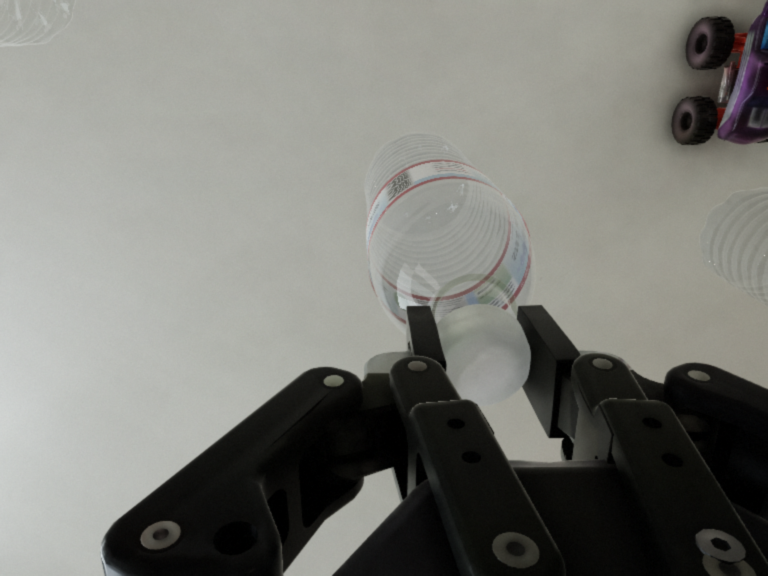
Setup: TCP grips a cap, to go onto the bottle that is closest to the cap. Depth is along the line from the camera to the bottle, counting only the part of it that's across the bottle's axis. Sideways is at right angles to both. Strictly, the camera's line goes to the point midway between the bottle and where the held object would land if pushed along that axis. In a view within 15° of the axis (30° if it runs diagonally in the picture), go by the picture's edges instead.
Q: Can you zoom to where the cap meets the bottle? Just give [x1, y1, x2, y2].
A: [390, 260, 540, 410]
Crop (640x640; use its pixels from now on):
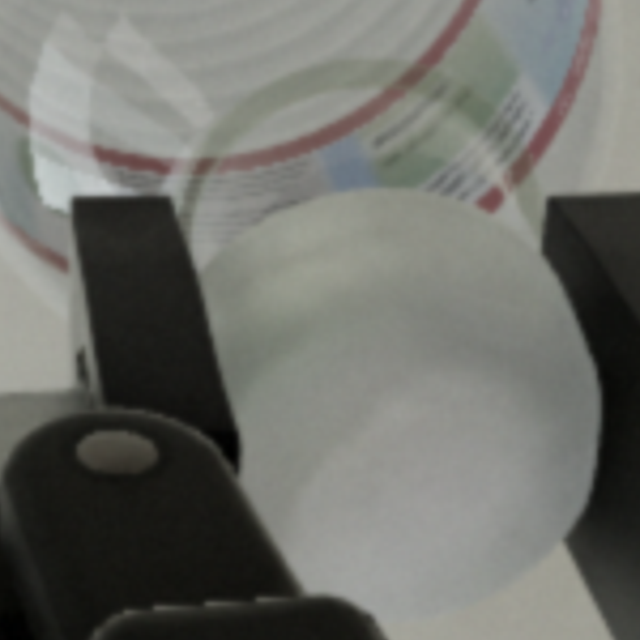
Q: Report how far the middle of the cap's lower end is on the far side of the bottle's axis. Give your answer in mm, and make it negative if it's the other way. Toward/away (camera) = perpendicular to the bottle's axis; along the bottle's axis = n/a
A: +2
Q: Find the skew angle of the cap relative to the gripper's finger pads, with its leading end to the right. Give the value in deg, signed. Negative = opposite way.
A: 0
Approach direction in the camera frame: [-0.05, -0.38, 0.92]
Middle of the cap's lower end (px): (364, 367)
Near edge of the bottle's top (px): (326, 165)
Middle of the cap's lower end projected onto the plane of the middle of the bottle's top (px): (352, 336)
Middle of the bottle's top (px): (384, 300)
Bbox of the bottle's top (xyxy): [223, 152, 542, 442]
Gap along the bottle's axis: 4 mm
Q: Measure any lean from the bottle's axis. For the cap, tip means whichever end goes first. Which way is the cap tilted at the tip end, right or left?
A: Right
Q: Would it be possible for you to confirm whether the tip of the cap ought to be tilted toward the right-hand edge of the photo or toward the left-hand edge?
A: It ought to be tilted toward the left-hand edge.
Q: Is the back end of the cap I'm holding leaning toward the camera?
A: No.
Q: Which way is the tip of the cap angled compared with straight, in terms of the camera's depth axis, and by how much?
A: Toward the camera, 4°
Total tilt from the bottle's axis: 5°
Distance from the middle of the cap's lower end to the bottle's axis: 3 mm
